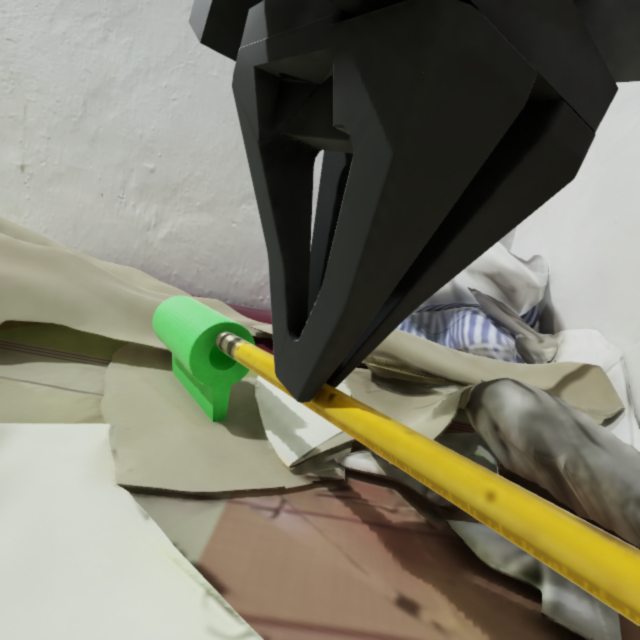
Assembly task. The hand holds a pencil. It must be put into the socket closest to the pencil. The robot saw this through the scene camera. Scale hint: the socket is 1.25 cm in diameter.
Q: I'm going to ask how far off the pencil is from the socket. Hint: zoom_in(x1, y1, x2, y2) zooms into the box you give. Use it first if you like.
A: zoom_in(160, 270, 280, 390)
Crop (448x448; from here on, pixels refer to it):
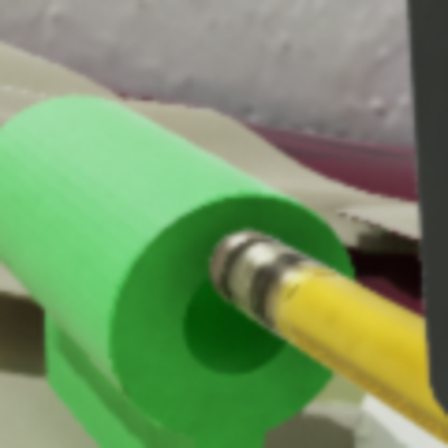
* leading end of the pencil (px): (242, 265)
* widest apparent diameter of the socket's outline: 120 px
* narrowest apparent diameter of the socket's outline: 103 px
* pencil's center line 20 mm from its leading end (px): (325, 314)
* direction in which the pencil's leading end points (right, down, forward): [-0.59, -0.18, 0.79]
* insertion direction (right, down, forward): [-0.57, -0.21, 0.79]
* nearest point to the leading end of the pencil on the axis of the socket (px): (250, 326)
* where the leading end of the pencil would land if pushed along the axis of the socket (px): (232, 258)
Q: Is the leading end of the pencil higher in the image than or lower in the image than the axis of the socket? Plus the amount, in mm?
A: 7 mm higher
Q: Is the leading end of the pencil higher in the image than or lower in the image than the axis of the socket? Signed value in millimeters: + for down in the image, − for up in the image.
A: -7
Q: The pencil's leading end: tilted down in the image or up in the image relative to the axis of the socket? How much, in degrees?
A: 2 degrees down
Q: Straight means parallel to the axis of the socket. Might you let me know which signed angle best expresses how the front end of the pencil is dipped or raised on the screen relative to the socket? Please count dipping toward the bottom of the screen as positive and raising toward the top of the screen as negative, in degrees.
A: +2°
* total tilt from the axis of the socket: 2 degrees
